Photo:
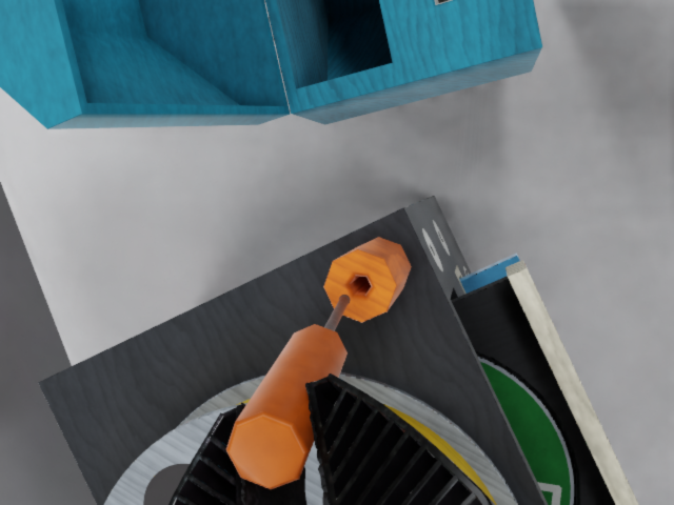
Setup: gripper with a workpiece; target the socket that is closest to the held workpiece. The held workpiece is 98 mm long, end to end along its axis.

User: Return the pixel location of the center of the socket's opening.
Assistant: (359, 286)
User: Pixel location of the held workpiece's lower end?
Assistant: (345, 298)
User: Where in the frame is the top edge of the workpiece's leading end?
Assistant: (345, 293)
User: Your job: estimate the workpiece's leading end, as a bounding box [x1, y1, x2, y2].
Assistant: [339, 293, 350, 303]
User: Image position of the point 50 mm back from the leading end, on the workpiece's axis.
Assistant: (316, 354)
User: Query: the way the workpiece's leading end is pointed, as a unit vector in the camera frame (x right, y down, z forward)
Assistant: [0.15, -0.21, 0.97]
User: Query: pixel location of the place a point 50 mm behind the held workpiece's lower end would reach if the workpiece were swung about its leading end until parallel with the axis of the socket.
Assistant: (303, 335)
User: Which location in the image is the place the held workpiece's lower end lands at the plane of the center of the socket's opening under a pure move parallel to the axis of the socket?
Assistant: (347, 296)
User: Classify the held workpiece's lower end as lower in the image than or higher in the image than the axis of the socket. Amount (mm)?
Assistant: Lower, 4 mm
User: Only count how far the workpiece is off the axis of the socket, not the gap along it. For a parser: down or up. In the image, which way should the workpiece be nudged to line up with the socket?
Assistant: up
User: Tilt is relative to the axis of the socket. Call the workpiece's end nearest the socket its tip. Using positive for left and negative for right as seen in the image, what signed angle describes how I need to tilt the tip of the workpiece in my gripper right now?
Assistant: -3.5°
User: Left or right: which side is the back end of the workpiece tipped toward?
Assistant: Right
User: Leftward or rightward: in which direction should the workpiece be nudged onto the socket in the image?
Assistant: Rightward
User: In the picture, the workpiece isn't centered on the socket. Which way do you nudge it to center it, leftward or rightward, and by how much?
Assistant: Rightward, 4 mm
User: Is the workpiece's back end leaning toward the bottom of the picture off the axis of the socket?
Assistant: Yes
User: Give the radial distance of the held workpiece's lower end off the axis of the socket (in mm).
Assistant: 5 mm
